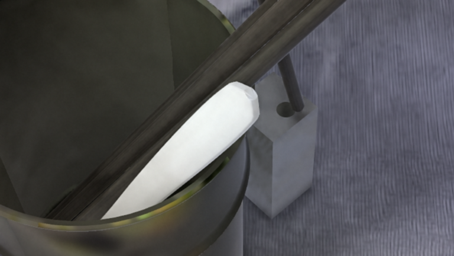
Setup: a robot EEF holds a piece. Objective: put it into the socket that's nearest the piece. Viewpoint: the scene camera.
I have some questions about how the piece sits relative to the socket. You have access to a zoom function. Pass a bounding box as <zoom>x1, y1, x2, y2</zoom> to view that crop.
<zoom>240, 50, 340, 150</zoom>
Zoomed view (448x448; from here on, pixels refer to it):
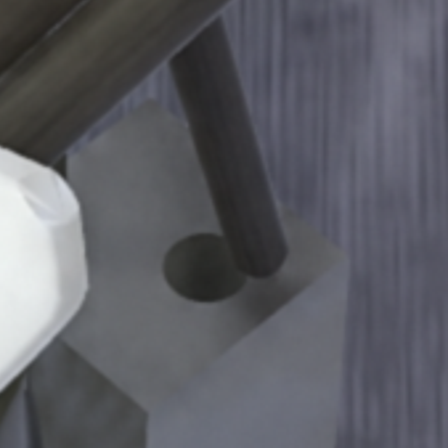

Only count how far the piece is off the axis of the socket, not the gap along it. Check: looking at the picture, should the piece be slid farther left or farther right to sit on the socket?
Farther left

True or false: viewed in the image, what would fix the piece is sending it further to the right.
False

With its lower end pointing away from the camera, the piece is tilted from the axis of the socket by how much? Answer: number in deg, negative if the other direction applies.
+1

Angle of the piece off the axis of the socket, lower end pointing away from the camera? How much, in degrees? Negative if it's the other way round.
+1

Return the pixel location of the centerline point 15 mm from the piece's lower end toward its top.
(226, 141)

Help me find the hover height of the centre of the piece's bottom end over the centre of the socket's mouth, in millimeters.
1

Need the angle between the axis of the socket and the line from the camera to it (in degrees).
37

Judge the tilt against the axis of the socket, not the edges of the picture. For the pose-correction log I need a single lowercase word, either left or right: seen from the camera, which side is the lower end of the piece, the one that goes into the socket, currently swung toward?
right

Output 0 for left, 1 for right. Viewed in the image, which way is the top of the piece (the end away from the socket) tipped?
0

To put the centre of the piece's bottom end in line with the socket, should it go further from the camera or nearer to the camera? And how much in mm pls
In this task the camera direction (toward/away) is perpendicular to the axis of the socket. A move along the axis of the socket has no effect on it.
0 mm

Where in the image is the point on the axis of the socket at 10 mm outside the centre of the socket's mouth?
(208, 185)

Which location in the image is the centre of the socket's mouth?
(206, 267)

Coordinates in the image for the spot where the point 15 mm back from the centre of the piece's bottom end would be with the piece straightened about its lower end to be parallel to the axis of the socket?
(269, 136)

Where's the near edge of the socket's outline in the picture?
(204, 302)

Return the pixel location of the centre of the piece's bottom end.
(262, 262)

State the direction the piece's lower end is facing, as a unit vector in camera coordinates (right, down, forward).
[0.23, 0.56, 0.79]

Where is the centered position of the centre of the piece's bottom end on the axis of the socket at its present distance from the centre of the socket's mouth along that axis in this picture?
(206, 259)

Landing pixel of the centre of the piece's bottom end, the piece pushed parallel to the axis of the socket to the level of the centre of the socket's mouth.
(262, 270)
